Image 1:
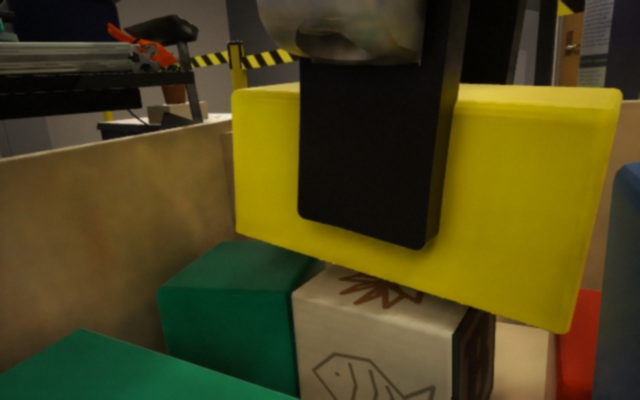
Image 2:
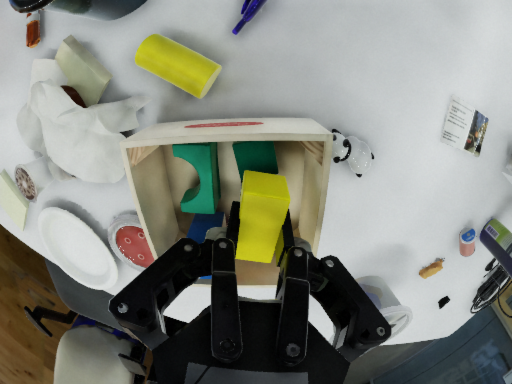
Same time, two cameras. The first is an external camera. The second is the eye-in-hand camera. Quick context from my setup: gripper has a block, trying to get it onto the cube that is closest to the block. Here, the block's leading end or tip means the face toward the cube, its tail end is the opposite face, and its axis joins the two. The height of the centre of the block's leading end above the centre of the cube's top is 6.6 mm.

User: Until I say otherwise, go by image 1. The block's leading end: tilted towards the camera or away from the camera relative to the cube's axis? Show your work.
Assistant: If it were straight, the block would be seen about 68° from end-on
It's seen about 66° from end-on
Its tail end leans 68 - 66 = 2° towards the camera, so its leading end points away from the camera
=> Away
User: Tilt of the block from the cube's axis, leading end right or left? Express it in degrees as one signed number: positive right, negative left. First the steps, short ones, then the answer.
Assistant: Leading end at (400, 243)
10 mm back along its center line: (403, 193)
If it were straight, that would be at (399, 193)
The difference has a component of 4.3 px right
At about 5.55 px/mm, that's 4.3 / 5.55 = 0.8 mm
Its tail end leans asin(0.8 / 10) = 5° that way, so its leading end points left
=> -5
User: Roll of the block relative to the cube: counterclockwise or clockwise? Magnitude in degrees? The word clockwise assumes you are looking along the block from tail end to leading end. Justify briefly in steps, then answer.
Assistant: Across its leading end, its midline runs from (279, 212) to (579, 290)
Matched to the cube, that would run from (277, 212) to (579, 289)
So it's rolled about 1° clockwise
=> Clockwise, 1°
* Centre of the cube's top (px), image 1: (398, 275)
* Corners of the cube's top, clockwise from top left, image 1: (287, 292), (365, 238), (500, 260), (453, 337)
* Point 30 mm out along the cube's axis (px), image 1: (395, 119)
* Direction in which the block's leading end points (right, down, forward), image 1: [0.00, 0.95, 0.33]
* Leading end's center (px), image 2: (258, 207)
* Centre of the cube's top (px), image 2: (257, 202)
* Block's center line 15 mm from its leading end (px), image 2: (257, 219)
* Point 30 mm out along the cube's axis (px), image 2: (258, 224)
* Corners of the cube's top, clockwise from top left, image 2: (240, 182), (281, 187), (273, 220), (236, 216)
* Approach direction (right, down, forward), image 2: [0.00, -0.47, 0.88]
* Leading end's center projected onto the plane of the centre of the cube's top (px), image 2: (258, 202)
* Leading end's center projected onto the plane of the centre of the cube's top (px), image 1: (400, 275)
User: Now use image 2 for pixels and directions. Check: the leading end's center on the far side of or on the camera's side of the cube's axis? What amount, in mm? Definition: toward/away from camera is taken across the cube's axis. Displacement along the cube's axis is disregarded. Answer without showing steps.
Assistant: Far side, 0.3 mm
